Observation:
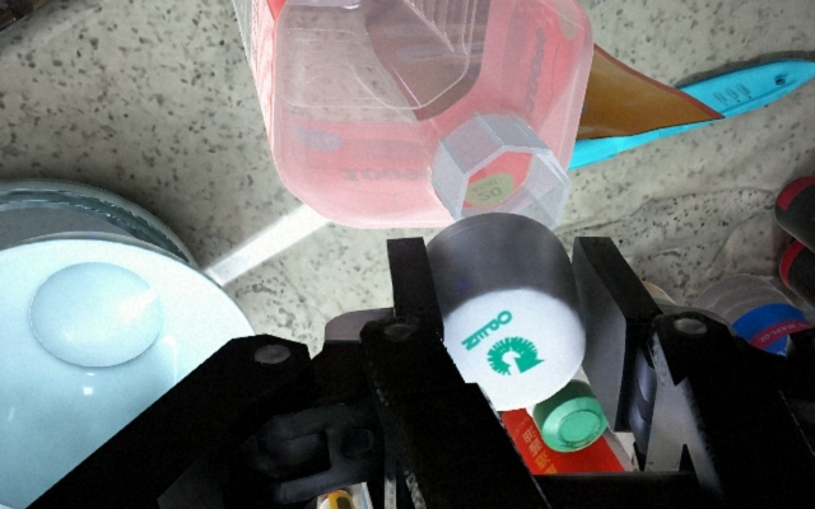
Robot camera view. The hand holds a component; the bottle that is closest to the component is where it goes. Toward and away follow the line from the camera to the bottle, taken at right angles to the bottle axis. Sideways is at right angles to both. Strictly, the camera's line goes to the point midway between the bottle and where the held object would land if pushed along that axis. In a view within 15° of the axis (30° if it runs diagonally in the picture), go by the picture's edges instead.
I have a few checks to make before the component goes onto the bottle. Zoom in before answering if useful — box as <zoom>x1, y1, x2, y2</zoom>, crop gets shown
<zoom>240, 50, 630, 440</zoom>
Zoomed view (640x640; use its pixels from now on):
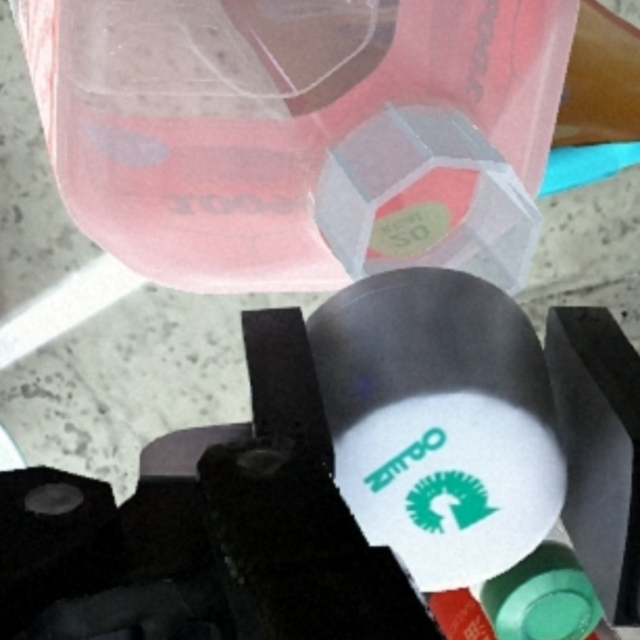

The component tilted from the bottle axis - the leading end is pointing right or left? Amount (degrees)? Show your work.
Leading end at [411, 379]
20 mm back along its center line: [435, 477]
If it were straight, that would be at [467, 468]
The difference has a component of 30.9 px left
At about 8.82 px/mm, that's 30.9 / 8.82 = 3.5 mm
Its rear end leans asin(3.5 / 20) = 10° that way, so its leading end points right
Answer: 10° right

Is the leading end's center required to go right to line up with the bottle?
yes

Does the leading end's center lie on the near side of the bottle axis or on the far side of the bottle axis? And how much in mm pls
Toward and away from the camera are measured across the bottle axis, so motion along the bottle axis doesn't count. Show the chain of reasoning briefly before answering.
Leading end at [411, 379], bottle at [447, 248]
Gap along the axis ≈ 16.4 mm
Pushed straight on, it lands at [373, 317]
Its miss has a component of 14.1 px to the far side
Scale that way ≈ 6.22 px/mm
Offset = 14.1 / 6.22 = 2.3 mm
Answer: 2.3 mm to the far side

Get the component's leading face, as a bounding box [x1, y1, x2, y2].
[281, 266, 542, 481]

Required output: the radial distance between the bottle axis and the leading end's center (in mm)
13.6
